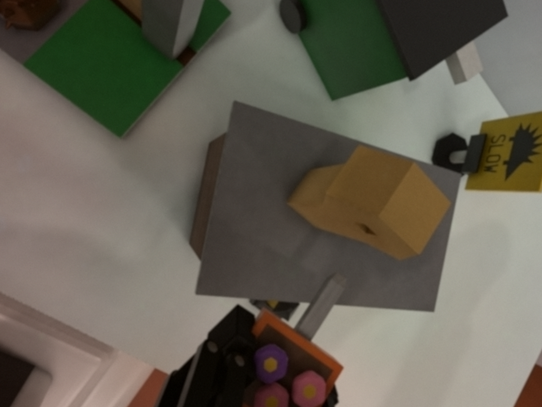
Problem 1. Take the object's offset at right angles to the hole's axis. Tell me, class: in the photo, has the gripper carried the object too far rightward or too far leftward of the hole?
It has carried it too far rightward.
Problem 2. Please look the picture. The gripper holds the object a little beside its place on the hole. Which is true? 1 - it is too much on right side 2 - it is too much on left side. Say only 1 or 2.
1
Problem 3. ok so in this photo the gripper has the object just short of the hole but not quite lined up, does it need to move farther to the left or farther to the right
farther to the left
